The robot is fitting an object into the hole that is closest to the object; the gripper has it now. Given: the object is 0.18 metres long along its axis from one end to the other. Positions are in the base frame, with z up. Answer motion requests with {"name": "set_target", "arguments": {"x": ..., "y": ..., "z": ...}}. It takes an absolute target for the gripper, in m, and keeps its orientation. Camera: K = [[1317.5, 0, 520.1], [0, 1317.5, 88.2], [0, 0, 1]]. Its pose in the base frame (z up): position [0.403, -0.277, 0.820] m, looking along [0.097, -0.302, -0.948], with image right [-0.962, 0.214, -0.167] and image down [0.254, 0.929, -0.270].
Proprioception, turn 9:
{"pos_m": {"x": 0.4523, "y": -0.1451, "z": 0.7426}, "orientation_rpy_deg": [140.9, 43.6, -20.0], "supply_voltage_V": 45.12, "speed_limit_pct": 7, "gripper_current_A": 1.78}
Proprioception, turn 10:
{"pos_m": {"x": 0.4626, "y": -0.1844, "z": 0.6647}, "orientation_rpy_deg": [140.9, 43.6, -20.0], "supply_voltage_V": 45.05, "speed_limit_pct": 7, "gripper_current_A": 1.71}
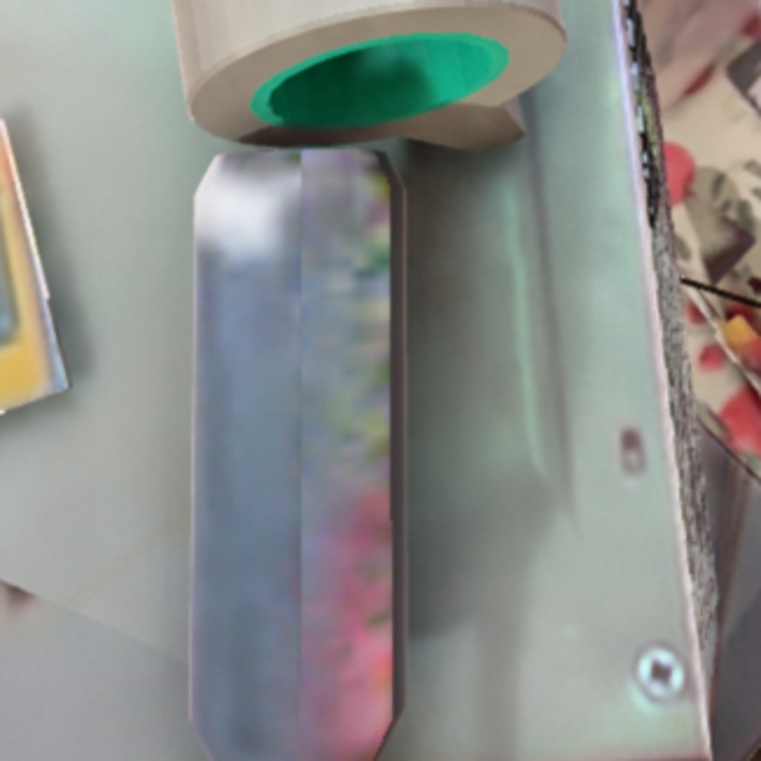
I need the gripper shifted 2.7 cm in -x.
{"name": "set_target", "arguments": {"x": 0.4356, "y": -0.1844, "z": 0.6647}}
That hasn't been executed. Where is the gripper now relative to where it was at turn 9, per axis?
{"x": 0.0103, "y": -0.0393, "z": -0.0779}
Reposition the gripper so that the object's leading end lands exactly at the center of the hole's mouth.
{"name": "set_target", "arguments": {"x": 0.4513, "y": -0.1862, "z": 0.6720}}
